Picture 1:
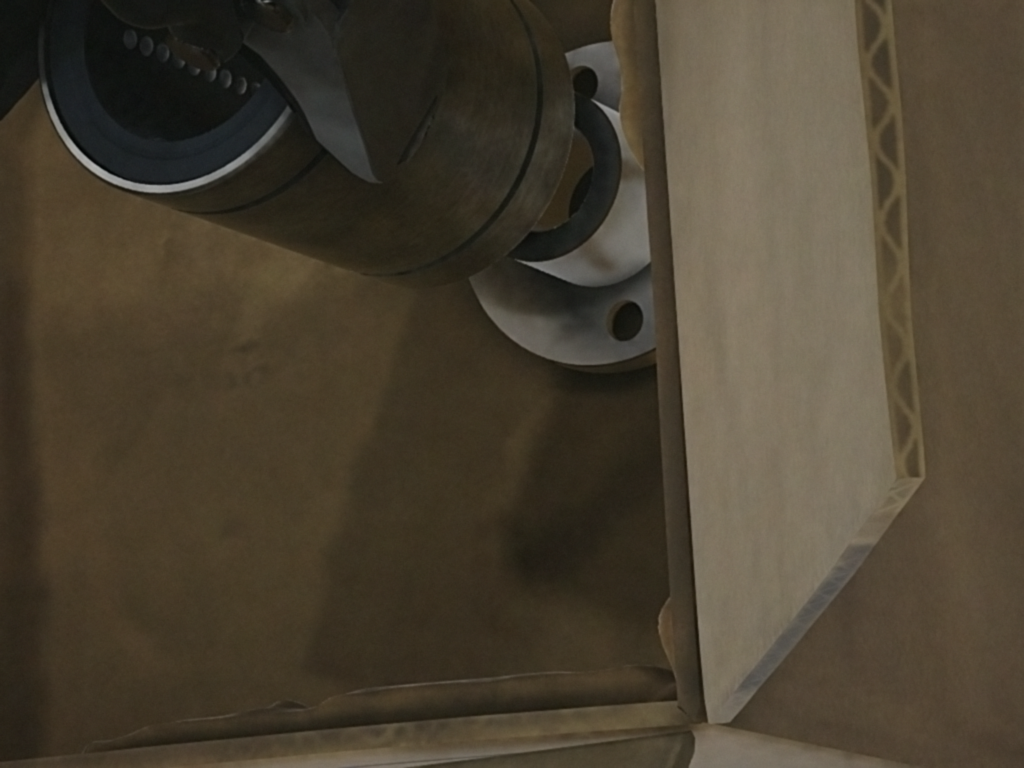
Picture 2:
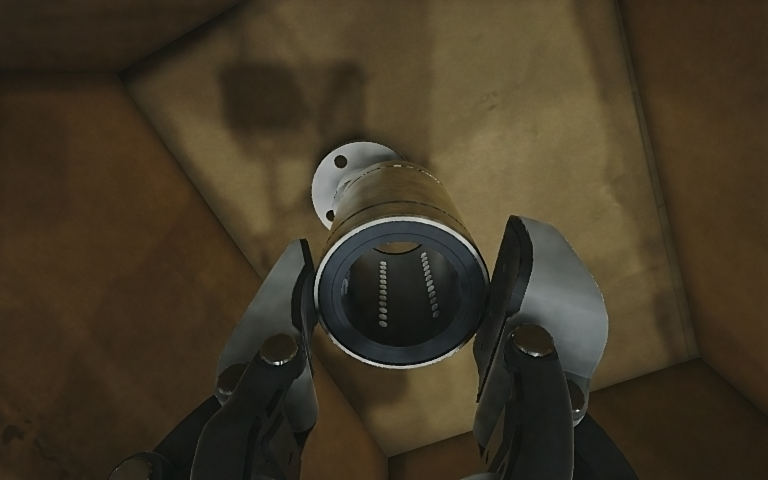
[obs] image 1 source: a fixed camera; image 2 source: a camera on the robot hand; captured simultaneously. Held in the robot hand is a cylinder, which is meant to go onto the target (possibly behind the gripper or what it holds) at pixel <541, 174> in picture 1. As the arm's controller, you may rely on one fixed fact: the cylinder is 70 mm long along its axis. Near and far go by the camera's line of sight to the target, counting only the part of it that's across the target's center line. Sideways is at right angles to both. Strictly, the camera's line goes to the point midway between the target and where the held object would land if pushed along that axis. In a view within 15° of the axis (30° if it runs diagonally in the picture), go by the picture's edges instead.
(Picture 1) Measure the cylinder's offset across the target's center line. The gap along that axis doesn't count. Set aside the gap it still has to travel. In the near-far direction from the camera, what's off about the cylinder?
It's too far from the camera.

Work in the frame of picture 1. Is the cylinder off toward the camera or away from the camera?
away from the camera
